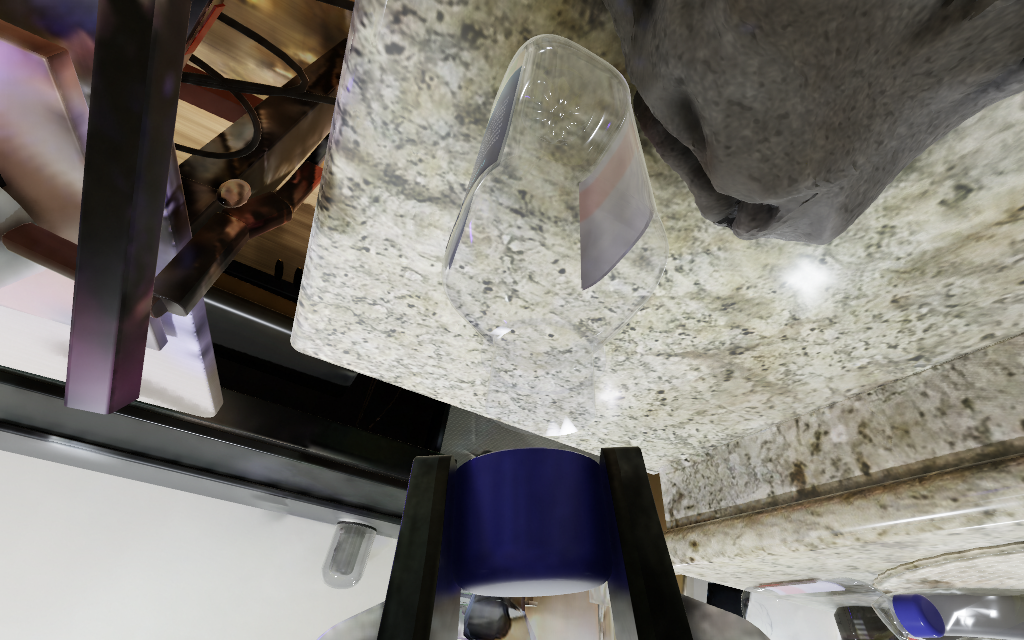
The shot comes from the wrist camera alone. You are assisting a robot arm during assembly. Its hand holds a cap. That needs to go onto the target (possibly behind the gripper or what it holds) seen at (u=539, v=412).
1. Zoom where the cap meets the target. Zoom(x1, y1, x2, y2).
zoom(440, 320, 730, 610)
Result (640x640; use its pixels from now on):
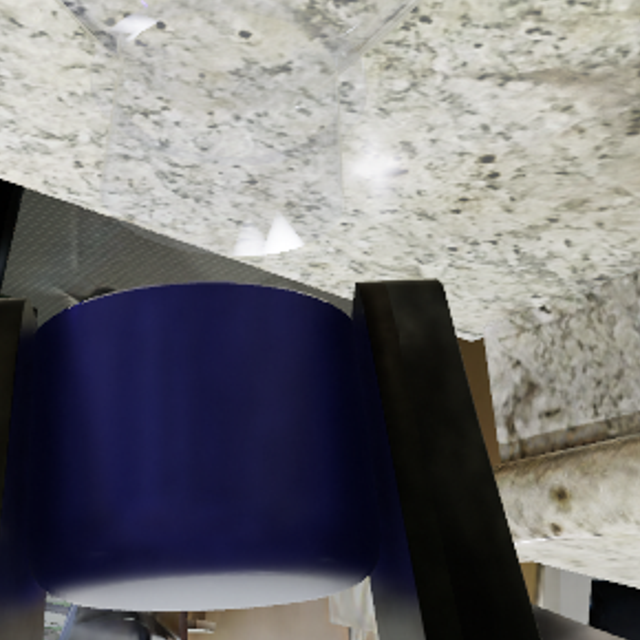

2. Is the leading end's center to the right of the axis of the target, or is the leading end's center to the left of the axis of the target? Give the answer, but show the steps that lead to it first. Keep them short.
Leading end at x=192, y=344, target at x=219, y=203
Gap along the axis ≈ 13.8 mm
Pushed straight on, it lands at x=203, y=213
Its miss has a component of 15.9 px to the left
Scale that way ≈ 9.5 px/mm
Offset = 15.9 / 9.5 = 1.7 mm
=> left

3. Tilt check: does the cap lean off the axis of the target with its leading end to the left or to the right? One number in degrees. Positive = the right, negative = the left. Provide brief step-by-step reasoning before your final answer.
Leading end at x=192, y=344
20 mm back along its center line: x=206, y=593
If it were straight, that would be at x=173, y=591
The difference has a component of 33.2 px to the right
At about 12.32 px/mm, that's 33.2 / 12.32 = 2.7 mm
Its tail end leans asin(2.7 / 20) = 8° that way, so its leading end points to the left
=> -8

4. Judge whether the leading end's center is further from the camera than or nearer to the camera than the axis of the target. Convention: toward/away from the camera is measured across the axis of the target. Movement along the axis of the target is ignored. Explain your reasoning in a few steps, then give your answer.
Leading end at x=192, y=344, target at x=219, y=203
Gap along the axis ≈ 13.8 mm
Pushed straight on, it lands at x=203, y=213
Its miss has a component of 11.7 px further from the camera
Scale that way ≈ 4.5 px/mm
Offset = 11.7 / 4.5 = 2.6 mm
=> further

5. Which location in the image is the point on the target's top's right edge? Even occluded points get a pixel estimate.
x=344, y=214

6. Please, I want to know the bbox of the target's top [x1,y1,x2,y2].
[99, 137, 343, 256]

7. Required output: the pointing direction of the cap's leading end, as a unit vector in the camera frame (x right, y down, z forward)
[-0.03, -0.76, 0.65]
